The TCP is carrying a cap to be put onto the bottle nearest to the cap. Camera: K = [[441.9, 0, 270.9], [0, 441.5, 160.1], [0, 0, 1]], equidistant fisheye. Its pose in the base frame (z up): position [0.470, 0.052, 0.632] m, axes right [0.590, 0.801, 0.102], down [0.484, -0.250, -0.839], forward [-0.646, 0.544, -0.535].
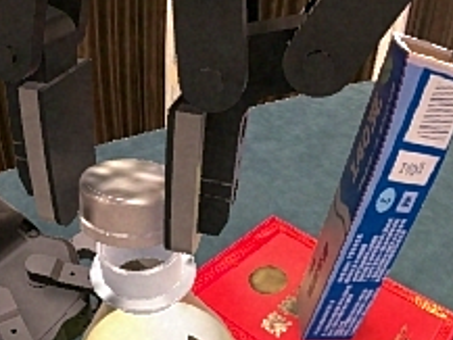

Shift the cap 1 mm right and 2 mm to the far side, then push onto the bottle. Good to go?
Not yet. Swing the cap's top 6.4° left and 10.8° to the near side, pivoting on its leading end. Then make that move, and push it straight on.

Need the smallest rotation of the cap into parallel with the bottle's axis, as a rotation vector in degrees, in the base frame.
[9, 8, 0]

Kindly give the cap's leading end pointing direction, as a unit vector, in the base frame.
[0.14, -0.16, -0.98]

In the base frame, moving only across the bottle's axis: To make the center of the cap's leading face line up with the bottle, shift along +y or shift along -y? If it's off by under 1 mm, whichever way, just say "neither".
+y

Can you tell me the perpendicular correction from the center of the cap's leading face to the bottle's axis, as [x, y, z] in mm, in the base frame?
[-1.7, 2.0, 0.0]

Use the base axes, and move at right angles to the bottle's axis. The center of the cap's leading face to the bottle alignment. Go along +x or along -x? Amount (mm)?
2 mm -x
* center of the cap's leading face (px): [131, 220]
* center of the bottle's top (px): [138, 242]
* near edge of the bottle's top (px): [143, 274]
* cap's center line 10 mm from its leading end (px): [131, 186]
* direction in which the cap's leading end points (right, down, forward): [-0.15, 0.93, 0.34]
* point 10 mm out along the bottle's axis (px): [135, 215]
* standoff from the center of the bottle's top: 10 mm
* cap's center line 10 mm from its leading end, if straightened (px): [127, 190]
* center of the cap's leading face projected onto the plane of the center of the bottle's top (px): [134, 248]
